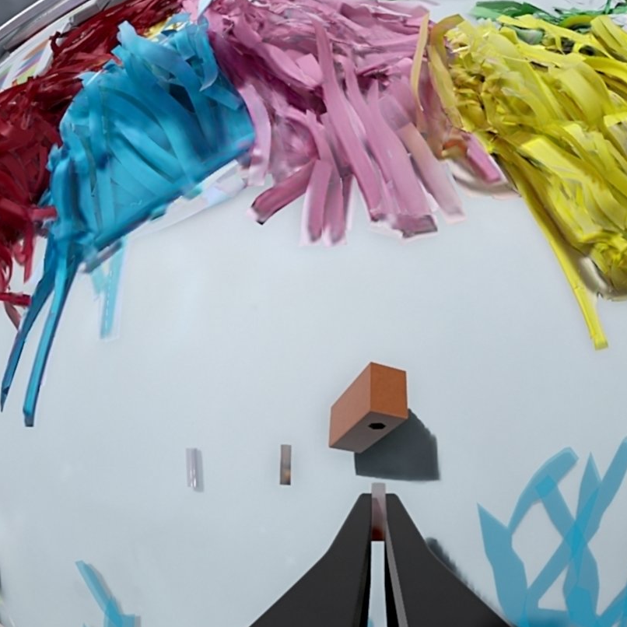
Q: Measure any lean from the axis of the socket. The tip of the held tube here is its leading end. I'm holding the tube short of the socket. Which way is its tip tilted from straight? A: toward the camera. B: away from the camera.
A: A

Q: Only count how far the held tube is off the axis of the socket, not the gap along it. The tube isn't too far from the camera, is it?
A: Yes, it is.
